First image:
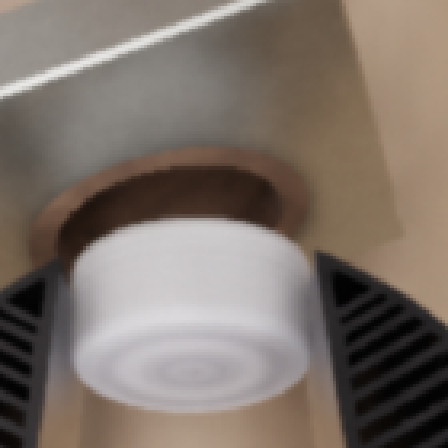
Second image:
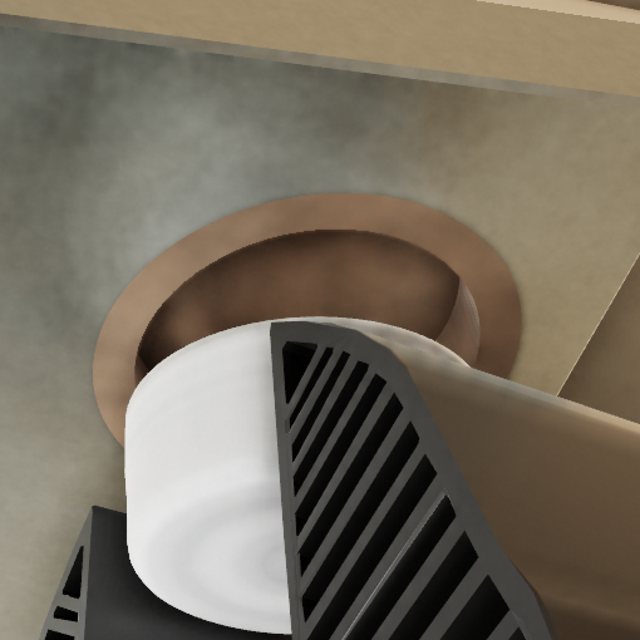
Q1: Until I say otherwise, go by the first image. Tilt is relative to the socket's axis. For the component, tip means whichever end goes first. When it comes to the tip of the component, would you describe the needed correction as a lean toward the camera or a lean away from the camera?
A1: Toward

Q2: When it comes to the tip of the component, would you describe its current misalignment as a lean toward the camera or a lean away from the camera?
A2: Away

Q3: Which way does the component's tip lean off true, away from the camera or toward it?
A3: Away

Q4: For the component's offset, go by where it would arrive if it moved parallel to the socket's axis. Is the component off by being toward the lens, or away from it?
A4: Toward the lens, 2.5 mm.

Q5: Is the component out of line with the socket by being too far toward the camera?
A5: Yes

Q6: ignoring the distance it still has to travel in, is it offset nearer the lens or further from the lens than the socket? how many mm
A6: nearer the lens, 2.5 mm

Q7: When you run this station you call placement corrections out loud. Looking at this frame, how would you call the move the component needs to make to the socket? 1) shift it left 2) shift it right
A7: 1

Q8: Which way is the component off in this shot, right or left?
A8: It's off to the right.

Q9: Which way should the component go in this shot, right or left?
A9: It should go left.

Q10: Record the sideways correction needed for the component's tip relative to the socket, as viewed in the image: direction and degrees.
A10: Left, 10.9°

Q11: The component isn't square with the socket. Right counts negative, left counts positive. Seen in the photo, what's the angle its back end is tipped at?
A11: 10.9°

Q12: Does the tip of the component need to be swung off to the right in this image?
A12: No.
